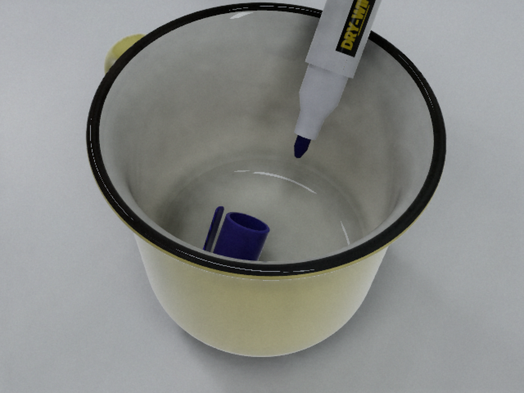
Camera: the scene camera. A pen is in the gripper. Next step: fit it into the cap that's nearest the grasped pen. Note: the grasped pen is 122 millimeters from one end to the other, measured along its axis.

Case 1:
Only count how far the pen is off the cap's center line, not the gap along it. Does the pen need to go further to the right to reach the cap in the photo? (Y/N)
N
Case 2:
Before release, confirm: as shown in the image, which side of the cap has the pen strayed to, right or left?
Right
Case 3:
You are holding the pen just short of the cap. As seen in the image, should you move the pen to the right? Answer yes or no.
No
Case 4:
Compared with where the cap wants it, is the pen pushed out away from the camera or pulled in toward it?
Pulled in
